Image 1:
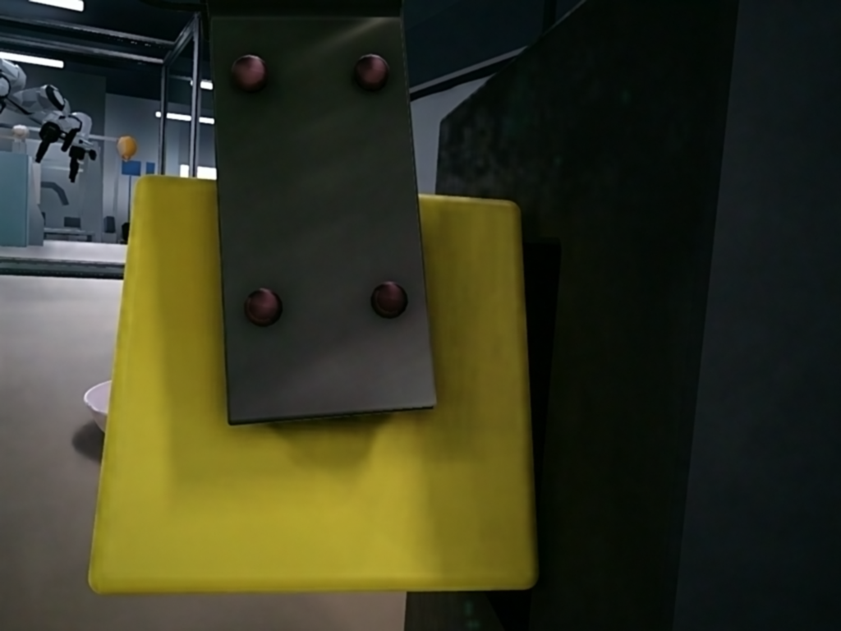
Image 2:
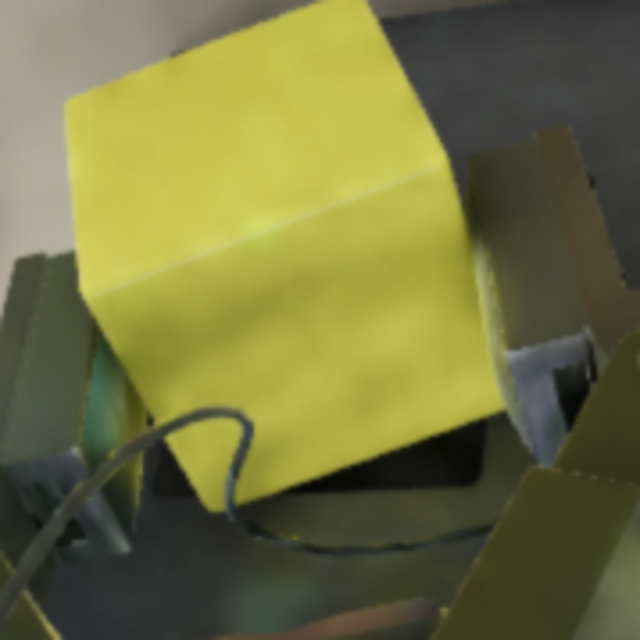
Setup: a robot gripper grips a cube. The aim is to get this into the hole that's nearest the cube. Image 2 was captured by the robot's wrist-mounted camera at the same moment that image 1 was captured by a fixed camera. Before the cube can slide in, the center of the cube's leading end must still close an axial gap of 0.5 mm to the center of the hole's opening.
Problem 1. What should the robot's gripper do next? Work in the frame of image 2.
Turn the cube 22 deg clockwise, as seen from its tail end. Then slide it straight in.
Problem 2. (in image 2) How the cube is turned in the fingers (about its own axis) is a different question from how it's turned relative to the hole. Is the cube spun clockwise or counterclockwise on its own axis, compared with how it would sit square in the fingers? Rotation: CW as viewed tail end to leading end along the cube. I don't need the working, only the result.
counterclockwise
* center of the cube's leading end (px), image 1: [484, 410]
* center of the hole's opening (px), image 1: [486, 408]
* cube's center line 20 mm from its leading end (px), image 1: [354, 406]
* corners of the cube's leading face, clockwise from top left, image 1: [526, 197], [545, 591], [452, 571], [449, 307]
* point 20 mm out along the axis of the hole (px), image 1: [357, 404]
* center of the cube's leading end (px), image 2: [330, 358]
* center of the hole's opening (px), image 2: [333, 361]
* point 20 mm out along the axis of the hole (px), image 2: [296, 275]
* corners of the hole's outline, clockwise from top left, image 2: [218, 263], [506, 234], [480, 486], [147, 499]
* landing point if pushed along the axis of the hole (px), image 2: [331, 360]
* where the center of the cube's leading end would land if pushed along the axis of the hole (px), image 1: [487, 410]
